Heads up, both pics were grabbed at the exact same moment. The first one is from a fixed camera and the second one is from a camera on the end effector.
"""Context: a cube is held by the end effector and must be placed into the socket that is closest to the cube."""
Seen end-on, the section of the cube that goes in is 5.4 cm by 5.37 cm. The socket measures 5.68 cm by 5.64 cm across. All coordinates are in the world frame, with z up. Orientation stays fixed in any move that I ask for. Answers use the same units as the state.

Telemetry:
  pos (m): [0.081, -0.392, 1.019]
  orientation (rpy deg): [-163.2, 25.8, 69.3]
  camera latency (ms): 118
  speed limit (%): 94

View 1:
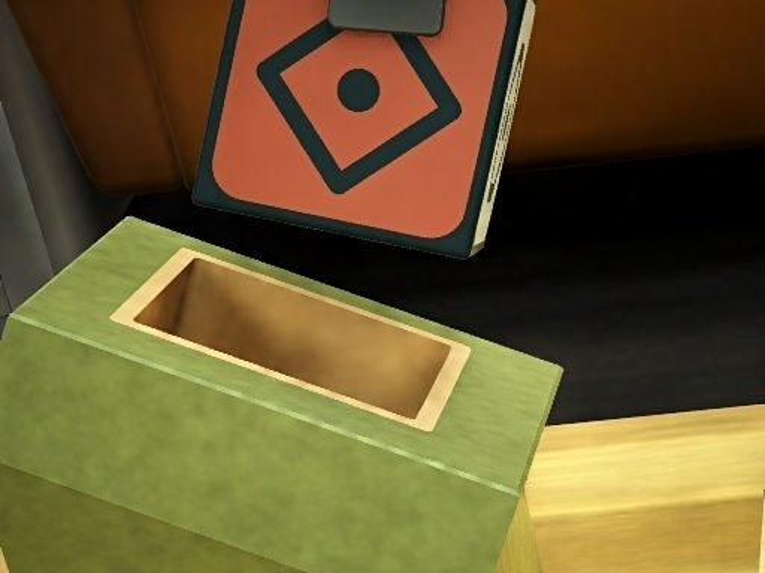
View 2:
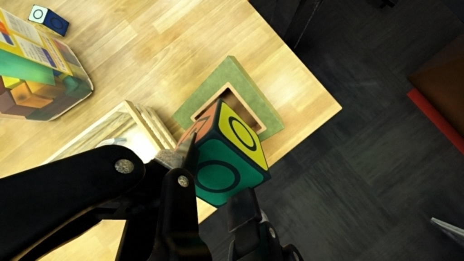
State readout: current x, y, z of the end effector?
[0.081, -0.392, 1.019]

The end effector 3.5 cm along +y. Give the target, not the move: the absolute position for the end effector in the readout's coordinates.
[0.081, -0.357, 1.019]
